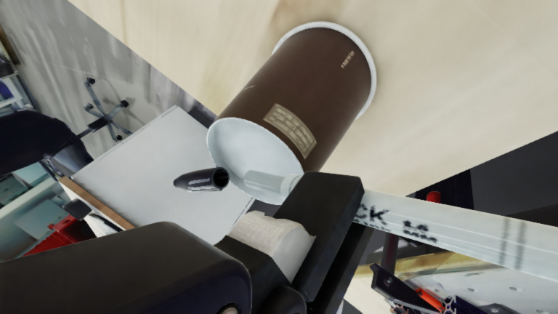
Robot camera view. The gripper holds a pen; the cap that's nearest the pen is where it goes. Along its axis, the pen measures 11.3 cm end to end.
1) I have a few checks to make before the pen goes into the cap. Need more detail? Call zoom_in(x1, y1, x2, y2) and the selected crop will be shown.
zoom_in(190, 140, 300, 250)
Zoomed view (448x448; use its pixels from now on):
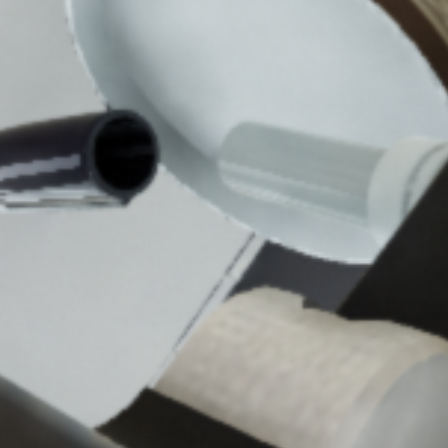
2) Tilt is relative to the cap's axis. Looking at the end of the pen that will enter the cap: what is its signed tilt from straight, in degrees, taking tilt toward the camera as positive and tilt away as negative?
-5.3°
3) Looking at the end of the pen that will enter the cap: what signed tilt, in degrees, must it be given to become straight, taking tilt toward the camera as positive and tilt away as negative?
5.3°
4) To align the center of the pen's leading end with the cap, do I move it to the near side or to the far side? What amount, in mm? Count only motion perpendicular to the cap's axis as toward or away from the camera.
Far side, 1 mm
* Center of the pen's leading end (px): [247, 156]
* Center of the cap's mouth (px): [124, 153]
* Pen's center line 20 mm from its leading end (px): [362, 185]
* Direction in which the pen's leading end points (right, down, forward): [-0.71, -0.09, 0.70]
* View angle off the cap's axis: 36.4°
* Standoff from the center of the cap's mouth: 25 mm
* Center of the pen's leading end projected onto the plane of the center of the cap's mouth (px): [122, 168]
